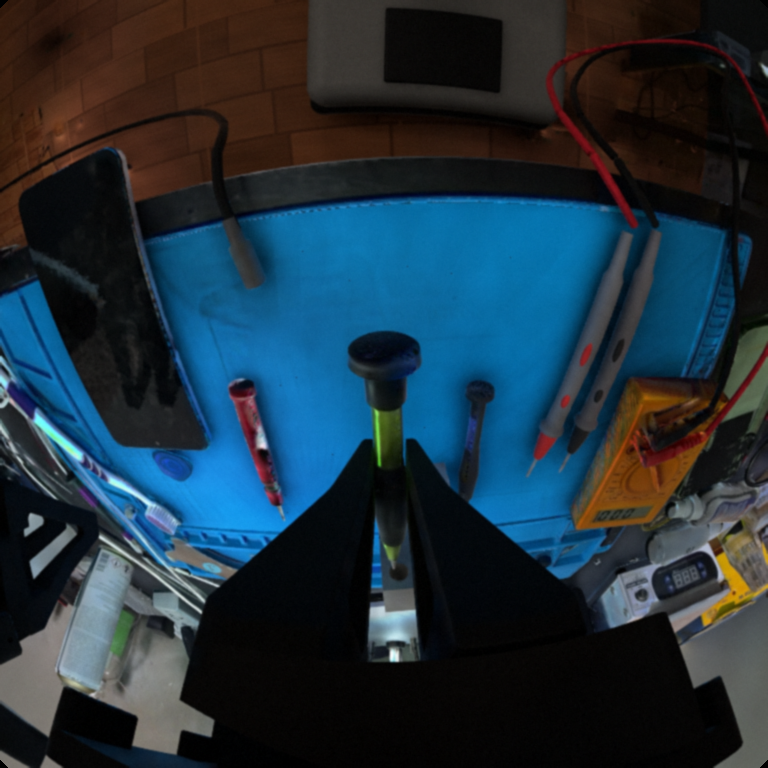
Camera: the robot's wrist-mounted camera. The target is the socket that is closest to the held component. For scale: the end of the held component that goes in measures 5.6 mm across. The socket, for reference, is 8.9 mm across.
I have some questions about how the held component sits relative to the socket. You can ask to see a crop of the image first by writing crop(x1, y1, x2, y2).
crop(340, 520, 440, 620)
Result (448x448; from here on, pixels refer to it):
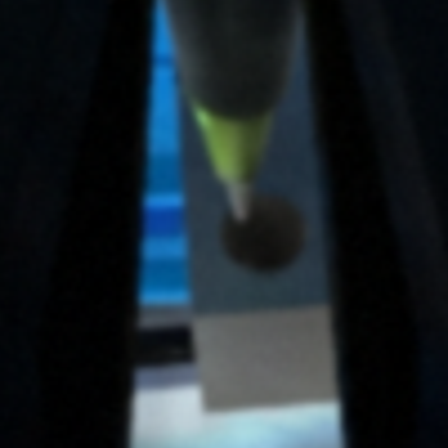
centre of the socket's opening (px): (263, 232)
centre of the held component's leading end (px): (242, 216)
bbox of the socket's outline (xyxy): [219, 194, 307, 271]
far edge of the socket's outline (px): (261, 194)
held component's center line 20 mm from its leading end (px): (237, 118)
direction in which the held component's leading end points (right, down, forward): [0.04, 0.82, 0.57]
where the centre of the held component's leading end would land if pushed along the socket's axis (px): (242, 229)
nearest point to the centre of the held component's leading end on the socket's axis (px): (263, 219)
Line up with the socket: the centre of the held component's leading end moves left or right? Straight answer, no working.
right
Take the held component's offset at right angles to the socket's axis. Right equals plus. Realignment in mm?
2.1 mm
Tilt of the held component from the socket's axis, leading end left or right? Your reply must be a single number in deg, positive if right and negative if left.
0
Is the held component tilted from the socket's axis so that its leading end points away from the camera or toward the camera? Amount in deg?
1 degree toward
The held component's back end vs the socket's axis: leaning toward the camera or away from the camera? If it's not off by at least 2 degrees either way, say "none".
none
